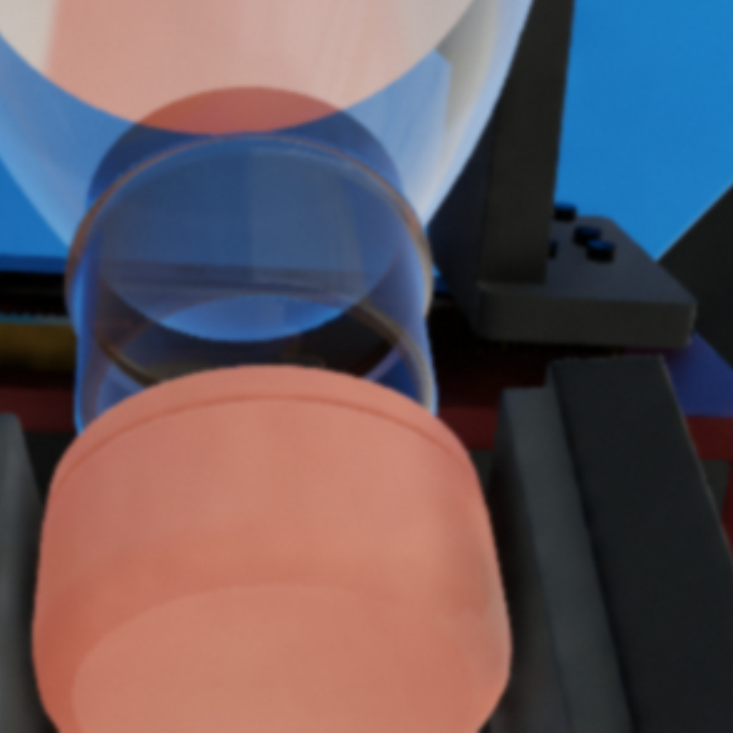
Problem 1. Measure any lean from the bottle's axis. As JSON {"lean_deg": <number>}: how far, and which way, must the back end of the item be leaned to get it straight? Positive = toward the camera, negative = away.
{"lean_deg": 3}

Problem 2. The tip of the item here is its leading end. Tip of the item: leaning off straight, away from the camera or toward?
Toward

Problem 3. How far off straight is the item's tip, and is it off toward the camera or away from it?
3°, toward the camera

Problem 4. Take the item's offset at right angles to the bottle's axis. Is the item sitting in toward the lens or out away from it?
out

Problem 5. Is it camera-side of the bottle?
No.

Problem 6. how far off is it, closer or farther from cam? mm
farther, 3.8 mm
